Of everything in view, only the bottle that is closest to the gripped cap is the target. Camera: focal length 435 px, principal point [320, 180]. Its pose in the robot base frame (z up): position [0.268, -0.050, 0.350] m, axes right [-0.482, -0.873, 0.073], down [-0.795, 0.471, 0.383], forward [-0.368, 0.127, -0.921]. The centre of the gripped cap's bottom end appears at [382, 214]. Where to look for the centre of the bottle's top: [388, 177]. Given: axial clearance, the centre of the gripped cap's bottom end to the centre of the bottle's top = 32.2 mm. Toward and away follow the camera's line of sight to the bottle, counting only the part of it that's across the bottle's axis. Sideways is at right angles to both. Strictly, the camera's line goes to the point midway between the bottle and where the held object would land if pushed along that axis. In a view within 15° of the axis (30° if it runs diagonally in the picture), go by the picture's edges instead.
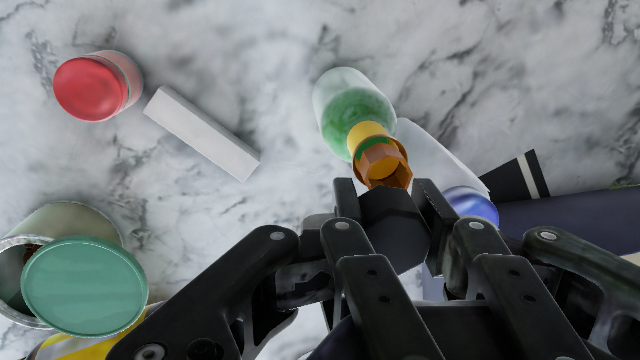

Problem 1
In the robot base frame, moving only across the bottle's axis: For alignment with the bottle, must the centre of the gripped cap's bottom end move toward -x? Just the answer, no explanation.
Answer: Yes
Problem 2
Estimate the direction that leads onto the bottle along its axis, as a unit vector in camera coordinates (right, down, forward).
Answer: [-0.07, -0.38, 0.92]
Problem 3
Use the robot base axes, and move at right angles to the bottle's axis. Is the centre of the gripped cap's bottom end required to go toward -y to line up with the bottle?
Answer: Yes
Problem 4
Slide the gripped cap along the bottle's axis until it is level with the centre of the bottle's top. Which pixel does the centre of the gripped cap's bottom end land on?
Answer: [367, 181]
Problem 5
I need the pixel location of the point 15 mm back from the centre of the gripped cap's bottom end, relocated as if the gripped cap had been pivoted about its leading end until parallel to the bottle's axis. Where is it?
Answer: [391, 234]
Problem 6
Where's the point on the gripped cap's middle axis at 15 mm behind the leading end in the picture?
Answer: [390, 235]
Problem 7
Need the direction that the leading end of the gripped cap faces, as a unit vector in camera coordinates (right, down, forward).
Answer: [-0.06, -0.41, 0.91]
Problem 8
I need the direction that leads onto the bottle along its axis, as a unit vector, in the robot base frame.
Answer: [0.00, 0.00, -1.00]
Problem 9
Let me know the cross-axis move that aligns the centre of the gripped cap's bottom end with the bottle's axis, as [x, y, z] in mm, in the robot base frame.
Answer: [-3.0, -9.0, 0.0]
